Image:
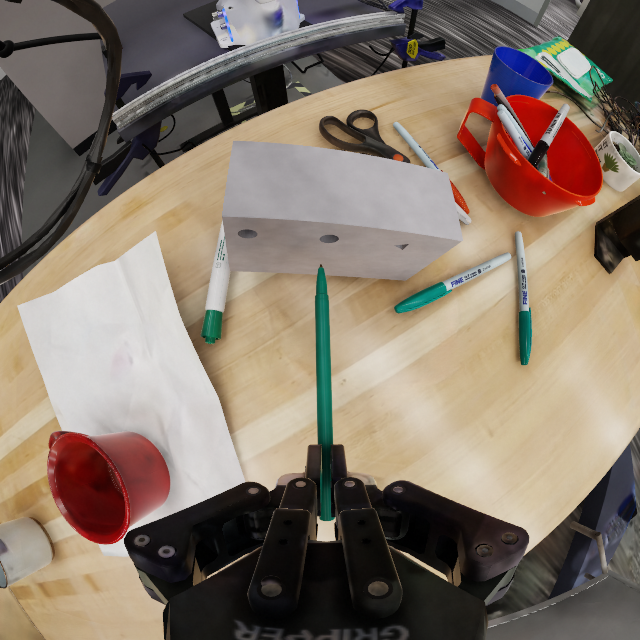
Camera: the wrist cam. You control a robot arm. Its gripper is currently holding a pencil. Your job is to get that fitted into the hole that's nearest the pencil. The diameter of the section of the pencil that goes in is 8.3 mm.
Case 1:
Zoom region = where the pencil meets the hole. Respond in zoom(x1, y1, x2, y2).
zoom(260, 220, 360, 320)
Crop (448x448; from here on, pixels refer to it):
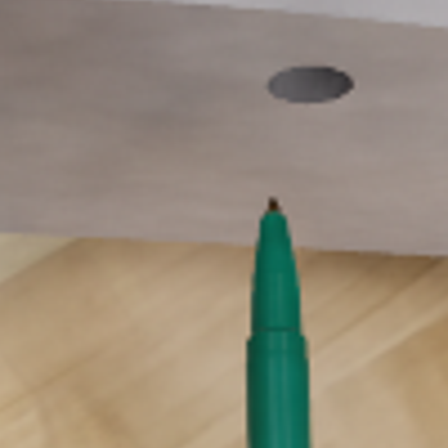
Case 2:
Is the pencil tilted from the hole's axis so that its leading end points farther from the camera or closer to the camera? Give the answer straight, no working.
Farther
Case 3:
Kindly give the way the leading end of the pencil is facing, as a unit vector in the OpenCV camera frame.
[-0.02, -0.95, 0.32]
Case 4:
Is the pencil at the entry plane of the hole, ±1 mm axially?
No
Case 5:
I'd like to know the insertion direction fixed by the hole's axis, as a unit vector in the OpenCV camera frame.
[-0.02, -0.98, 0.20]
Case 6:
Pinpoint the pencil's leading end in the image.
(273, 197)
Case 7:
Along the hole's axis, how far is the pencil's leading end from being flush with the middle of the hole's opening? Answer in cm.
1.74 cm
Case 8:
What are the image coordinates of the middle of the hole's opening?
(310, 85)
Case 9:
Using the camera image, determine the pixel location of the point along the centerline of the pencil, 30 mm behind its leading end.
(278, 402)
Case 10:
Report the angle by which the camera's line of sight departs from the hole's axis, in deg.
64 deg
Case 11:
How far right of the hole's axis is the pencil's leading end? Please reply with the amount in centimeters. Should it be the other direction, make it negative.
-0.56
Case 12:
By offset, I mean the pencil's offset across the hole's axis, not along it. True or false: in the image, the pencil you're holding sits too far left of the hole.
True
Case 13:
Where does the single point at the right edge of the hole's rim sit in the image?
(353, 84)
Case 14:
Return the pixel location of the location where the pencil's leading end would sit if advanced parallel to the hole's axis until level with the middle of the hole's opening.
(270, 84)
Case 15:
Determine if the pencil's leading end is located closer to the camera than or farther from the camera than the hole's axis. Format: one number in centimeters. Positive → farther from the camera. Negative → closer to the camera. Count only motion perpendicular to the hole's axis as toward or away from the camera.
-0.07
